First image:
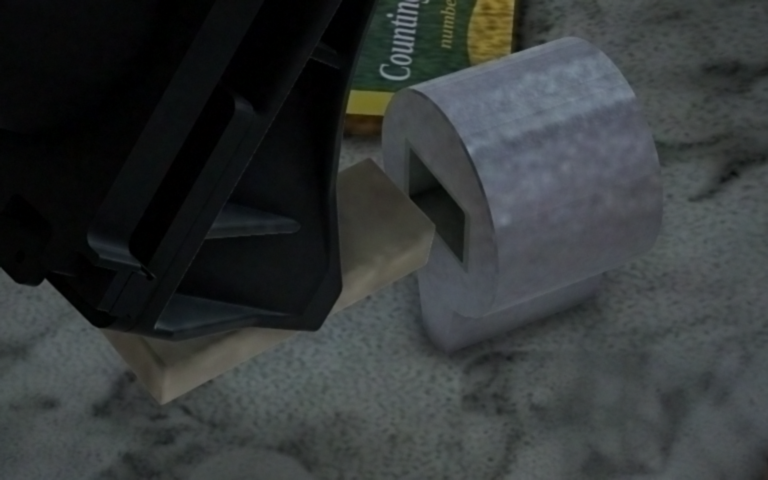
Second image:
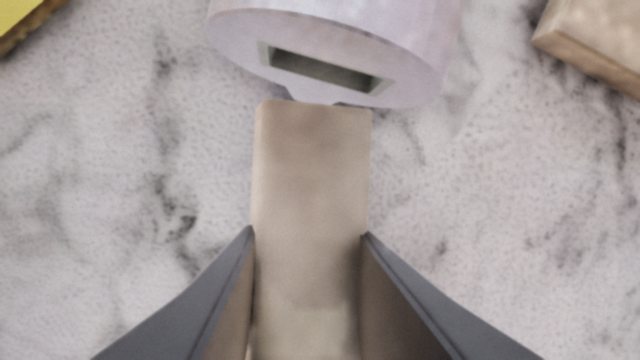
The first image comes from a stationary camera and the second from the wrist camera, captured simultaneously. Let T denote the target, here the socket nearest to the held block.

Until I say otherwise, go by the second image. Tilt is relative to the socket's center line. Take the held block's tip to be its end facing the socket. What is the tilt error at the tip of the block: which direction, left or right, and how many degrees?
Left, 12°

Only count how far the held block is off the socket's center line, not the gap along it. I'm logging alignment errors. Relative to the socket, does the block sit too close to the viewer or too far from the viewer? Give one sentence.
It sits too close to the viewer.

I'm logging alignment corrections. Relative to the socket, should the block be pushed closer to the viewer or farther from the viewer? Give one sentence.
It should be pushed farther from the viewer.
